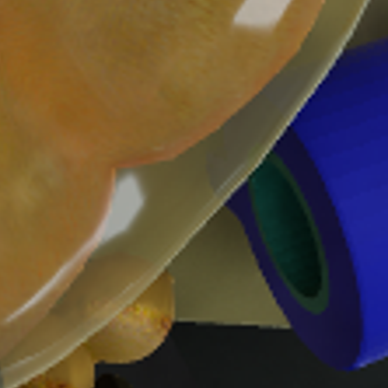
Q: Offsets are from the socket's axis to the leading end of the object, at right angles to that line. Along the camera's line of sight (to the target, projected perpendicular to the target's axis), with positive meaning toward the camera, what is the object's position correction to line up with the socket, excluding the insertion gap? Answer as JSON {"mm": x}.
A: {"mm": 3.3}
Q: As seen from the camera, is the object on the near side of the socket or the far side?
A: far
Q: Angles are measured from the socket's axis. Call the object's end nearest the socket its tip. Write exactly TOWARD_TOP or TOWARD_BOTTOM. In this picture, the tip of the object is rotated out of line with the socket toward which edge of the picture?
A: TOWARD_TOP
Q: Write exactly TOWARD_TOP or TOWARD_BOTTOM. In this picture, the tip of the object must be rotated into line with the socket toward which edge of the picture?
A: TOWARD_BOTTOM
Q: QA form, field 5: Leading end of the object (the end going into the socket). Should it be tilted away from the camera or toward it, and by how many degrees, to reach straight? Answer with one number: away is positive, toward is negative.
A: 4°
